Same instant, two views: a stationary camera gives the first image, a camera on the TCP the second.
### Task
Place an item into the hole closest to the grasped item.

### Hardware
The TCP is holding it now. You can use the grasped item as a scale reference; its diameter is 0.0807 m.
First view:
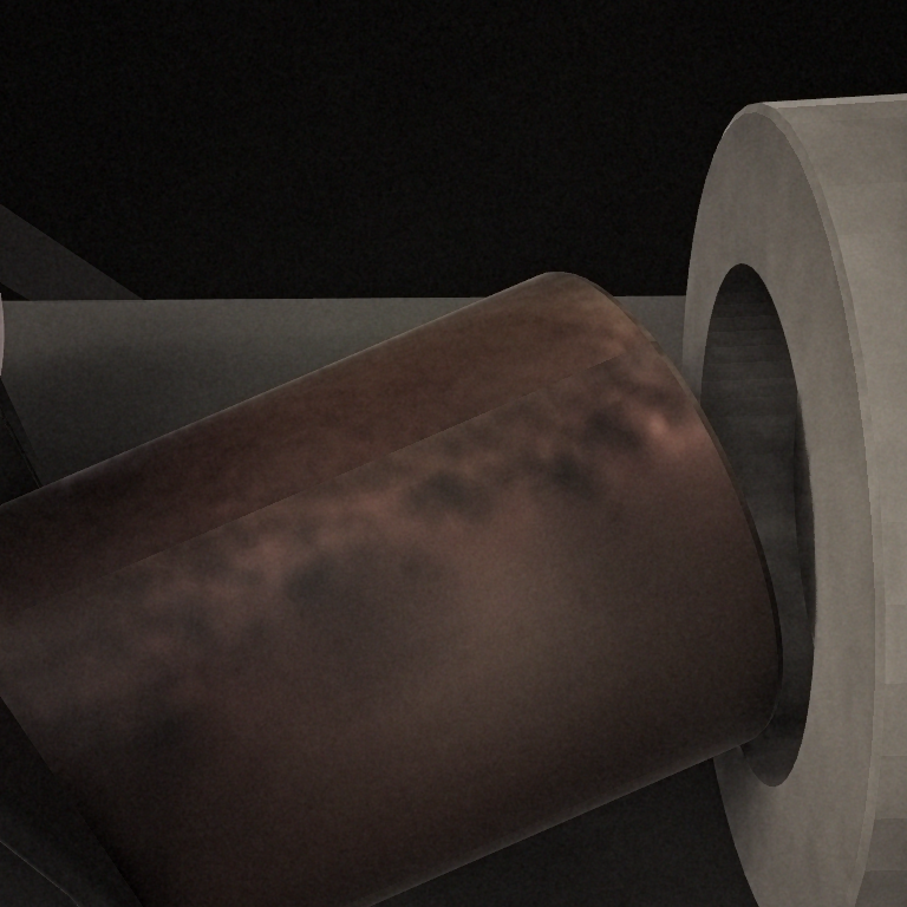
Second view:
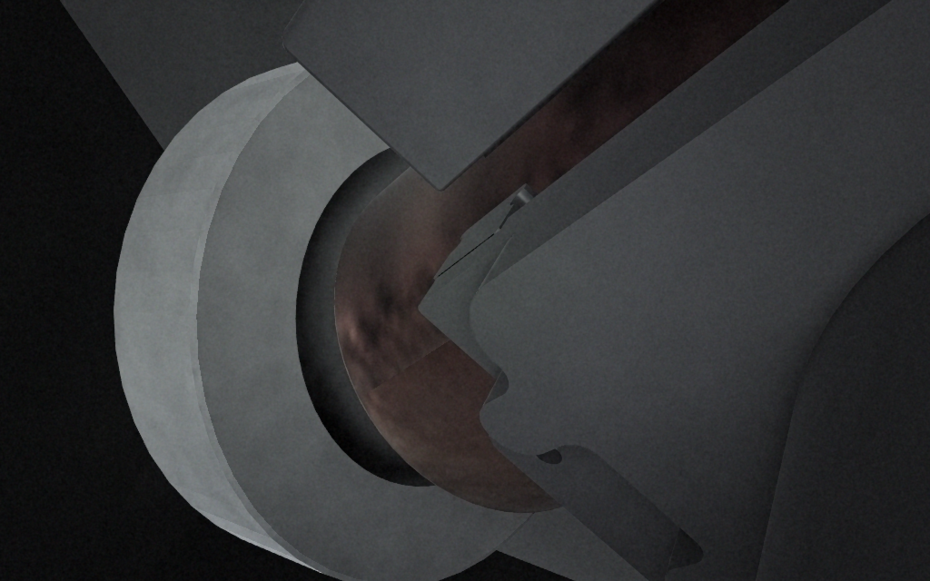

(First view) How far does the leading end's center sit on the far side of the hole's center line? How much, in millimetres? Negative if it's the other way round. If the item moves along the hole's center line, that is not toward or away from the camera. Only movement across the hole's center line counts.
+2
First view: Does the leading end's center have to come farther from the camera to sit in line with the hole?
No
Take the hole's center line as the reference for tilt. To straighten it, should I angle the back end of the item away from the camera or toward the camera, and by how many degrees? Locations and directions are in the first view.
Away from the camera, 15 degrees
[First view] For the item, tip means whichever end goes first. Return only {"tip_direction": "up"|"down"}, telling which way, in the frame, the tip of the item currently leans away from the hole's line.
{"tip_direction": "up"}
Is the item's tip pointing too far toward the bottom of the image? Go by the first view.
No
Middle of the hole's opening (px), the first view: (744, 521)
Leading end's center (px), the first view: (632, 506)
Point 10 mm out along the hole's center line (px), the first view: (681, 523)
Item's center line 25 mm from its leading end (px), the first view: (495, 565)
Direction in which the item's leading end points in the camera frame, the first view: [0.90, -0.36, 0.22]
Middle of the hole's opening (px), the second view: (442, 313)
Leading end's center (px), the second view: (497, 331)
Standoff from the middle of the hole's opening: 17 mm
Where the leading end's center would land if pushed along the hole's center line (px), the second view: (445, 327)
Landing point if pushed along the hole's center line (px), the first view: (740, 501)
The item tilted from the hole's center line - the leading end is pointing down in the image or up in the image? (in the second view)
Down
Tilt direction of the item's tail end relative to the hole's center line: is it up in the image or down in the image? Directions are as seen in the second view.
Up
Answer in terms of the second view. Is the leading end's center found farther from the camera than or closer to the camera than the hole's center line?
Farther
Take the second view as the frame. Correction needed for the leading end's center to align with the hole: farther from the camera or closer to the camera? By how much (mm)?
1 mm closer
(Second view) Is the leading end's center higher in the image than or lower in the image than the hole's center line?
Lower
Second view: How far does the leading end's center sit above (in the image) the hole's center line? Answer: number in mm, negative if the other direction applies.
-3
